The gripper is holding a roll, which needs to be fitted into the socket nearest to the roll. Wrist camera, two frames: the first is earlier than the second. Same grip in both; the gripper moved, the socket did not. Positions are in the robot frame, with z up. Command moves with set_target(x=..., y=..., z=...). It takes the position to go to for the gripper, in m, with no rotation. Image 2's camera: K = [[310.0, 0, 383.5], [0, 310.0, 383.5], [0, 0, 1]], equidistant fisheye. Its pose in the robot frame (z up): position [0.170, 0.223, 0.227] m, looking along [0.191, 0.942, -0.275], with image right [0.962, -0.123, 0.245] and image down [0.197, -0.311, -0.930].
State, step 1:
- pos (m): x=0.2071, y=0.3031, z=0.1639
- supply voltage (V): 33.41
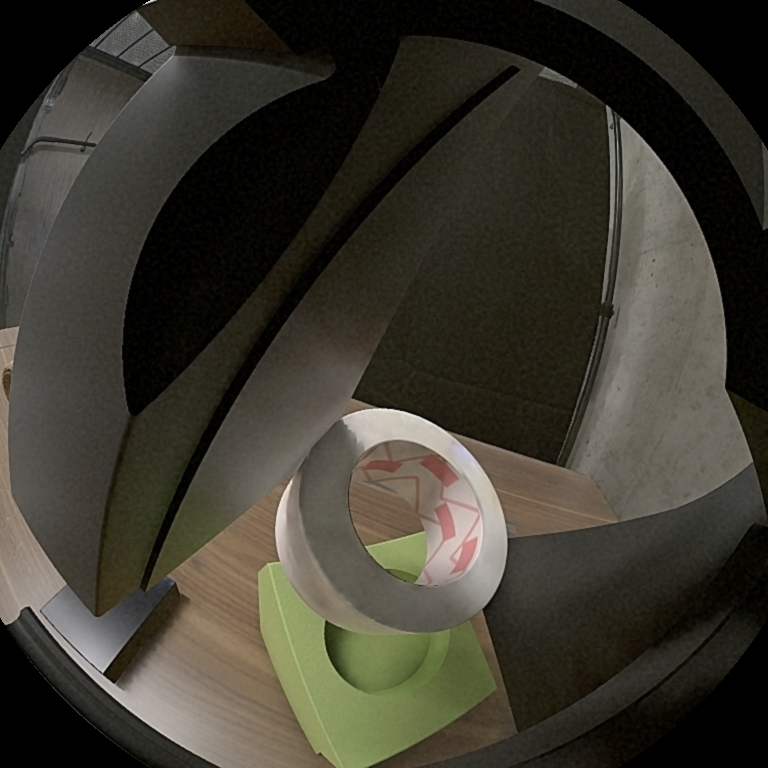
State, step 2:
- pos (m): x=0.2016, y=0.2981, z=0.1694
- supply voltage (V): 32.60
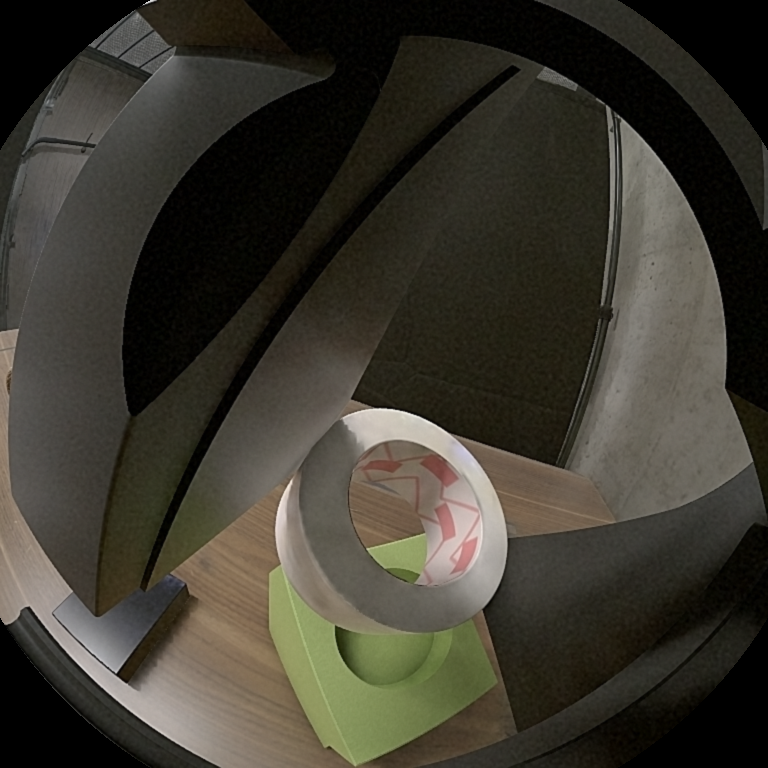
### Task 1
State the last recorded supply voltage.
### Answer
32.60 V
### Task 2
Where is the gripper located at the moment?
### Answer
x=0.2016, y=0.2981, z=0.1694
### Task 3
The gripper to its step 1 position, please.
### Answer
set_target(x=0.2071, y=0.3031, z=0.1639)
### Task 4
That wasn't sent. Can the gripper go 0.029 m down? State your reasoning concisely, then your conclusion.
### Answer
Now at x=0.2016, y=0.2981, z=0.1694
Move by x=0.0000, y=0.0000, z=-0.0290
x: 0.2016 + 0.0000 = 0.2016
y: 0.2981 + 0.0000 = 0.2981
z: 0.1694 - 0.0290 = 0.1404
=> set_target(x=0.2016, y=0.2981, z=0.1404)
